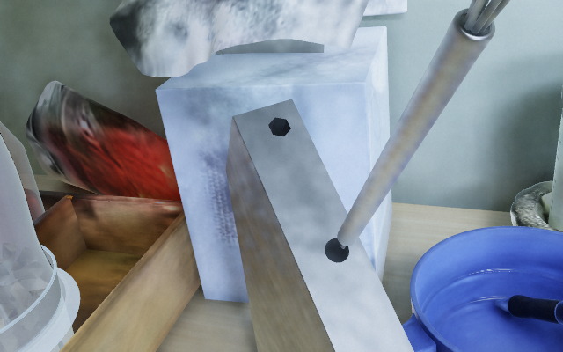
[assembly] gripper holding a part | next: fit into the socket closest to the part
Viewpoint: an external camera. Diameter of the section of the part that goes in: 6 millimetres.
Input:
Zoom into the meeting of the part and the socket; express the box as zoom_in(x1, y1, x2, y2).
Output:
zoom_in(300, 170, 400, 270)
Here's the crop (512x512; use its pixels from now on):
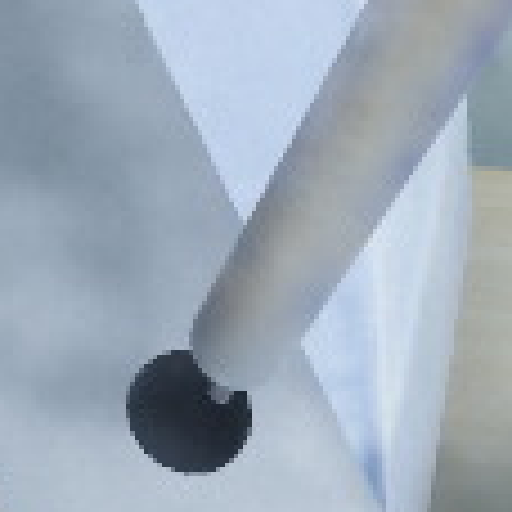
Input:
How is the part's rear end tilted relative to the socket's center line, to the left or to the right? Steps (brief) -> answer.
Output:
Leading end at [221, 371]
50 mm back along its center line: [433, 20]
If it were straight, that would be at [501, 41]
The difference has a component of 65.3 px to the left
At about 21.77 px/mm, that's 65.3 / 21.77 = 3.0 mm
Its rear end leans asin(3.0 / 50) = 3° that way, so its leading end points to the right
=> left
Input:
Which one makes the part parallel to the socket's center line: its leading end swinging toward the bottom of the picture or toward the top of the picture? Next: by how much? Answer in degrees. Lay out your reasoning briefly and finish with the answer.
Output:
Leading end at [221, 371]
50 mm back along its center line: [433, 20]
If it were straight, that would be at [501, 41]
The difference has a component of 18.6 px toward the top of the picture
At about 20.7 px/mm, that's 18.6 / 20.7 = 0.9 mm
Its rear end leans asin(0.9 / 50) = 1° that way, so its leading end points toward the bottom of the picture
=> 1 deg up
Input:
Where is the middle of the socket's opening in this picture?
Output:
[189, 411]
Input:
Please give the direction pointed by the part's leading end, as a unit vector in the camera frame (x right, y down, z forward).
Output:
[-0.08, 0.42, 0.90]
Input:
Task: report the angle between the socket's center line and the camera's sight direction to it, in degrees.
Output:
21
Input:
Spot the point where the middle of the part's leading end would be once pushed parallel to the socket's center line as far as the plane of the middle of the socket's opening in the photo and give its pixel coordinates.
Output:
[189, 409]
